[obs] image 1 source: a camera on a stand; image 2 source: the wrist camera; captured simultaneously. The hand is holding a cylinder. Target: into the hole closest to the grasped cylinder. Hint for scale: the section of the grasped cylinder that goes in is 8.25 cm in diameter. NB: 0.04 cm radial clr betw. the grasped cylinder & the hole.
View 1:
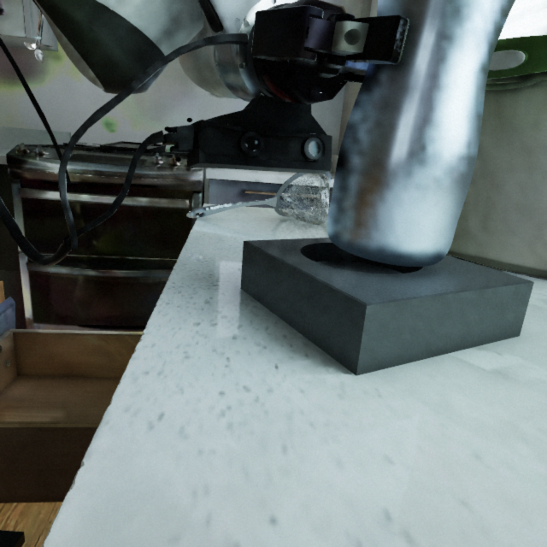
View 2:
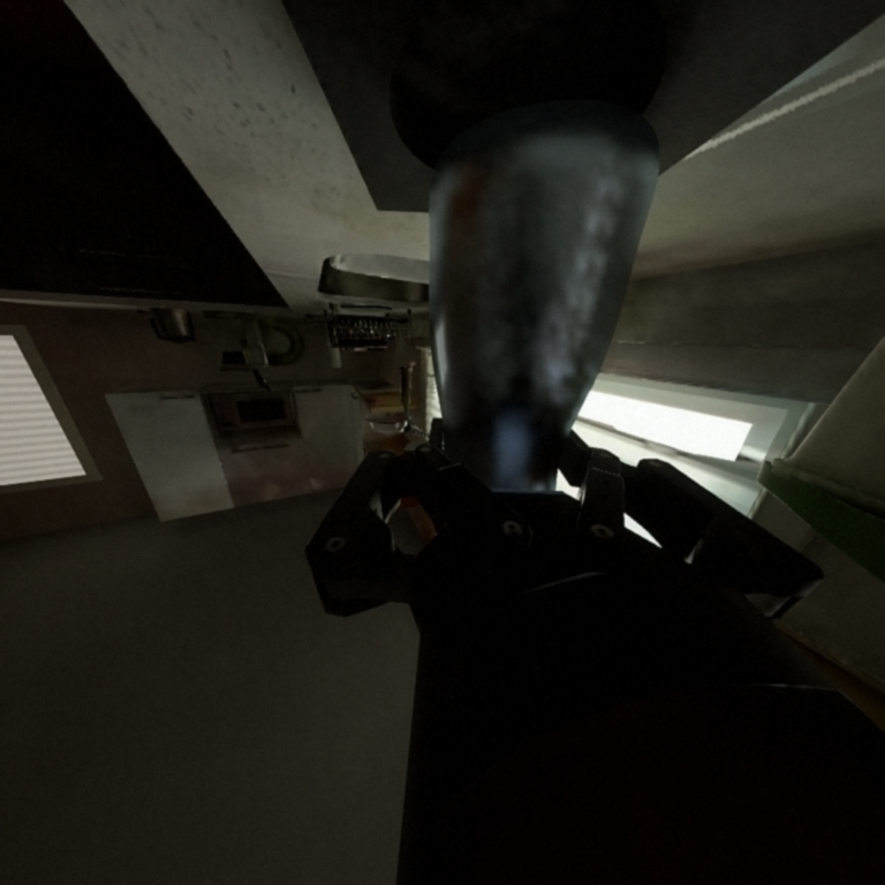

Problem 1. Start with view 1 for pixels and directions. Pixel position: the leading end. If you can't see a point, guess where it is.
(383, 247)
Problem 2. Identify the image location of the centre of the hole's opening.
(360, 256)
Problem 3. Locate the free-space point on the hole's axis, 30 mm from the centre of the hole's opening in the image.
(366, 212)
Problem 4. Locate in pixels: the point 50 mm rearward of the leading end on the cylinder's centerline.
(400, 174)
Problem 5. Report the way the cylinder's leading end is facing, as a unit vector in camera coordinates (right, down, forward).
[-0.14, 0.92, 0.36]
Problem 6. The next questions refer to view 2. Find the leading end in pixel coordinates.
(537, 163)
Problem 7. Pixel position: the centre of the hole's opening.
(513, 120)
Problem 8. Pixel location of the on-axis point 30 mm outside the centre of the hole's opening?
(503, 227)
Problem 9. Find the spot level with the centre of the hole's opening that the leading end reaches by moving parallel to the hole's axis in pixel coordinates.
(540, 137)
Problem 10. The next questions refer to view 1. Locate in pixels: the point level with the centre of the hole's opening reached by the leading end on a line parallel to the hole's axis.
(381, 258)
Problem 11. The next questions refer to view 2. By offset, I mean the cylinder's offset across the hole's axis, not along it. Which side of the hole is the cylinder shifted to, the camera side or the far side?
The far side, 10.5 mm.
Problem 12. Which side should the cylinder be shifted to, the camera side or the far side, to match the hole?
The camera side, 10.5 mm.
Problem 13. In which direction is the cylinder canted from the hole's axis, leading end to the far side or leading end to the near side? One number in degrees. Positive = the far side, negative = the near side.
-6
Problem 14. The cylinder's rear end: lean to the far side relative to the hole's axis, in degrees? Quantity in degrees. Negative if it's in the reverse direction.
6
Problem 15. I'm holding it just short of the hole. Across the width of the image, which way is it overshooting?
To the right.
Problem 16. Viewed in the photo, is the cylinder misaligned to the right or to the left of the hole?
Right
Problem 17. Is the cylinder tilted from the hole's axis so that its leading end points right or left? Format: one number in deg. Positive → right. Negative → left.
1
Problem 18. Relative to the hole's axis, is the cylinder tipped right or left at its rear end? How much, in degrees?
Left, 1°
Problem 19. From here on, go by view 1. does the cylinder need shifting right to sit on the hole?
no
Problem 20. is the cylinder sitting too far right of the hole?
yes
